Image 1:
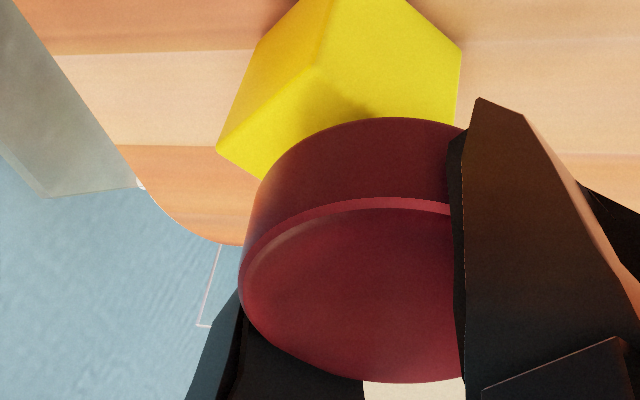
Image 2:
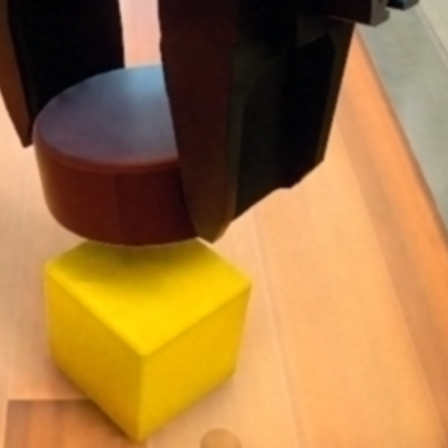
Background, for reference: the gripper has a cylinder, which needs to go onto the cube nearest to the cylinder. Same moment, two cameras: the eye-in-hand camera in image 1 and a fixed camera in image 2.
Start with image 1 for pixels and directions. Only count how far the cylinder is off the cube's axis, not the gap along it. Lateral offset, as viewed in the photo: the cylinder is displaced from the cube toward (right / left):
Right
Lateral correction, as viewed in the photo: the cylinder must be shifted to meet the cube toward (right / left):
Left
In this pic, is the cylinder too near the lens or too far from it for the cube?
Too near
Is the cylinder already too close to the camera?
Yes
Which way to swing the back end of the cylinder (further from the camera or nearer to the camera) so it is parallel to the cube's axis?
further
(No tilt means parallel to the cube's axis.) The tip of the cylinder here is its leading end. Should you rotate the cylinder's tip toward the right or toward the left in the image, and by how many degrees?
Toward the right, 6°
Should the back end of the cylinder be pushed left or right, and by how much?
Left, 6°
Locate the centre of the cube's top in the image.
(325, 161)
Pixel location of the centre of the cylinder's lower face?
(391, 221)
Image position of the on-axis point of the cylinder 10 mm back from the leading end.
(390, 273)
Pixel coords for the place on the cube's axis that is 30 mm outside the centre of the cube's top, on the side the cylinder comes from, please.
(281, 325)
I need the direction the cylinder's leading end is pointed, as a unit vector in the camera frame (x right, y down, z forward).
[0.10, -0.71, 0.69]
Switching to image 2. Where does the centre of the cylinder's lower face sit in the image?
(153, 187)
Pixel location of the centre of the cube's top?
(146, 271)
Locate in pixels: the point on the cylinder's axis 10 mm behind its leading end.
(148, 141)
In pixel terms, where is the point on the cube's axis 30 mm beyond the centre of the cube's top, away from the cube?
(153, 142)
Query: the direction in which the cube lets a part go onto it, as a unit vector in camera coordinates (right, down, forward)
[0.01, 0.69, 0.73]
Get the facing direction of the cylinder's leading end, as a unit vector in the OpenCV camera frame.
[0.14, 0.77, 0.62]
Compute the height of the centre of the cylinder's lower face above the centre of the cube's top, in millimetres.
10
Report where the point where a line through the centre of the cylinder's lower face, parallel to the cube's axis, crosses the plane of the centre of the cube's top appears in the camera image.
(151, 227)
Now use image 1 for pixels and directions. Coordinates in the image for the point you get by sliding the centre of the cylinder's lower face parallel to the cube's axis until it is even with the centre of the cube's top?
(400, 168)
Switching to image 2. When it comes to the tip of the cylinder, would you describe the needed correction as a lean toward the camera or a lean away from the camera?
Away
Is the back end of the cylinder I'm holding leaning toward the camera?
No.
